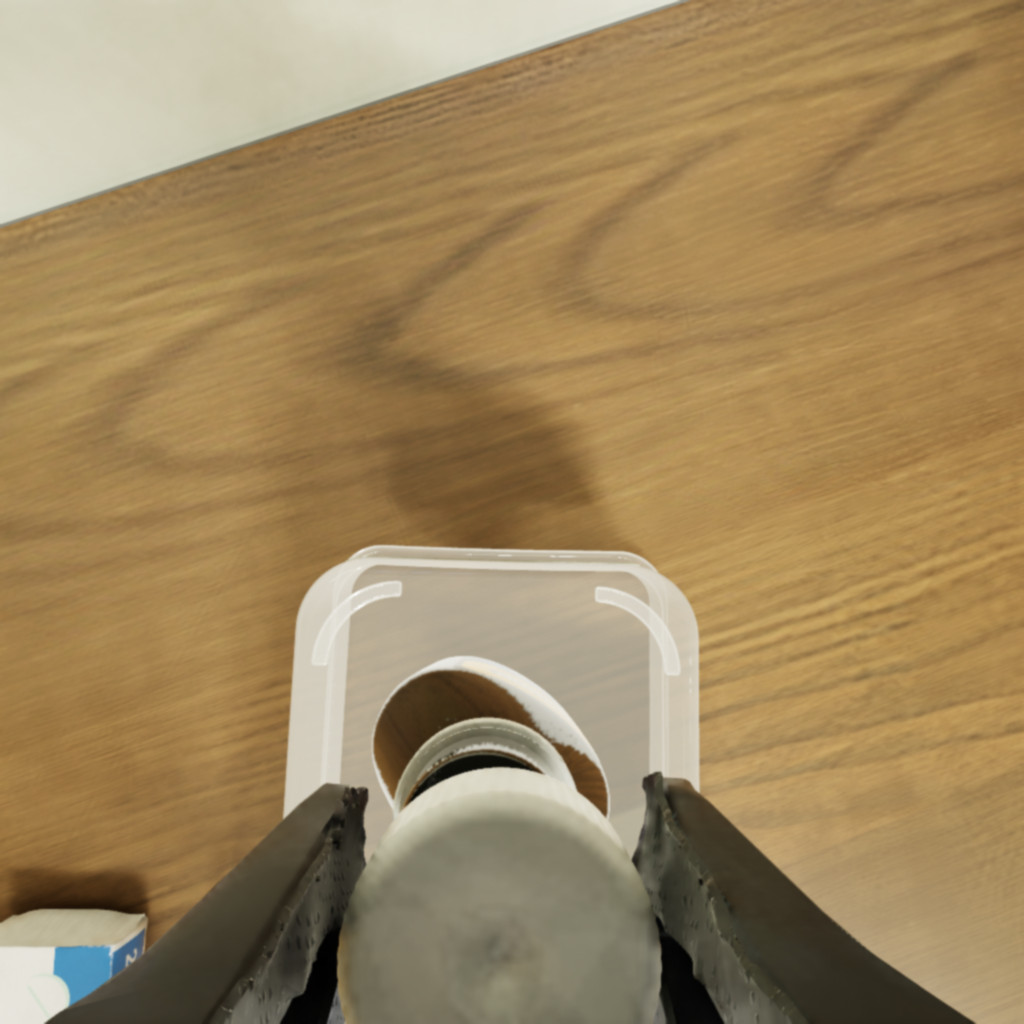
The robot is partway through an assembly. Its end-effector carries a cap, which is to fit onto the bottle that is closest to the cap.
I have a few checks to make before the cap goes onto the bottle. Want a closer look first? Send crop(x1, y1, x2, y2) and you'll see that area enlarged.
crop(250, 524, 750, 1024)
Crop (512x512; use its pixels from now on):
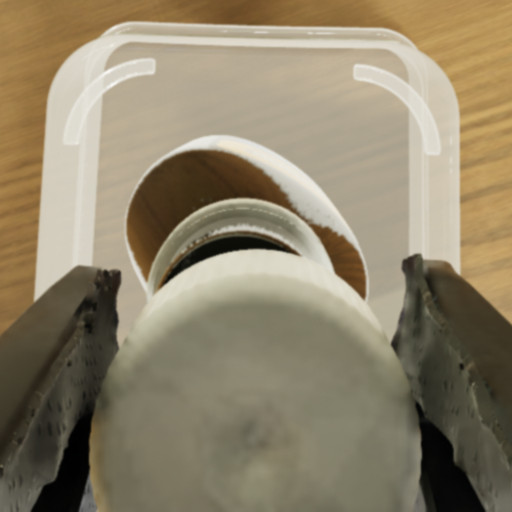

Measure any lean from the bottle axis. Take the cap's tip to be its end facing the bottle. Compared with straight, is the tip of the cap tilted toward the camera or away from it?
The tip is tilted 3° away from the camera.

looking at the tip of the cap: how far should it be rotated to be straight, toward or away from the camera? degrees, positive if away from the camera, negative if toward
-3°
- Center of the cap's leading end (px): (256, 397)
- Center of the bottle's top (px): (239, 325)
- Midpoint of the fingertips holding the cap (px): (255, 307)
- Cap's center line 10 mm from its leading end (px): (255, 430)
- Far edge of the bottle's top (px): (232, 420)
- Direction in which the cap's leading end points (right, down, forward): [-0.01, 0.17, 0.99]
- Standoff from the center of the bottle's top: 27.3 mm
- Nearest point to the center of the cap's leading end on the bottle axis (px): (231, 396)
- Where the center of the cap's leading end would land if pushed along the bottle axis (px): (258, 325)
